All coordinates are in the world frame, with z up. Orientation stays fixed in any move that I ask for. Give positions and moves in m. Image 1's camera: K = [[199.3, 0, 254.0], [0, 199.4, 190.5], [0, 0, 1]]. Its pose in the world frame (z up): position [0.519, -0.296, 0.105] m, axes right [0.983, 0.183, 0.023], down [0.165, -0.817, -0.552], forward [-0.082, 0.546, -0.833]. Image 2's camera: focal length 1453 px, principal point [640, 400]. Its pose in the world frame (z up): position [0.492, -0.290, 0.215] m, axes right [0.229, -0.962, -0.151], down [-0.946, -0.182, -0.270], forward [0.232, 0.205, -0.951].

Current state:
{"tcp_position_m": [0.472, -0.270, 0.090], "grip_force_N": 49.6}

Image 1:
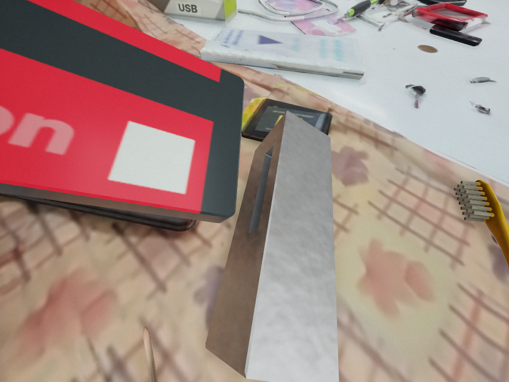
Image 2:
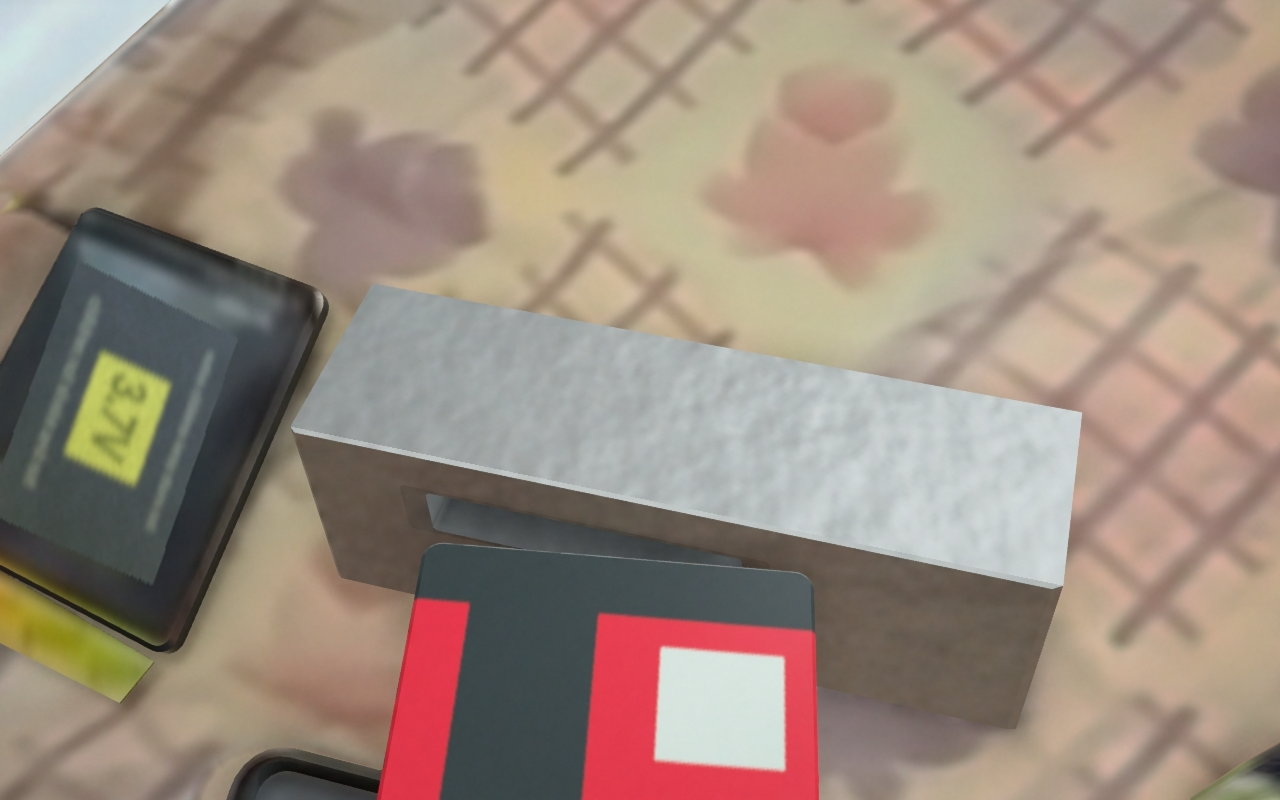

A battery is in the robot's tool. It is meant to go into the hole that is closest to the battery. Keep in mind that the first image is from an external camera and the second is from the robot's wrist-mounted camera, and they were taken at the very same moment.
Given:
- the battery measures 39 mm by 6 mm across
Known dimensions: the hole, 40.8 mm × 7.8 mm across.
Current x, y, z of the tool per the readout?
[0.472, -0.270, 0.090]

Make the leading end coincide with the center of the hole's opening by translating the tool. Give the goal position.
[0.478, -0.258, 0.058]
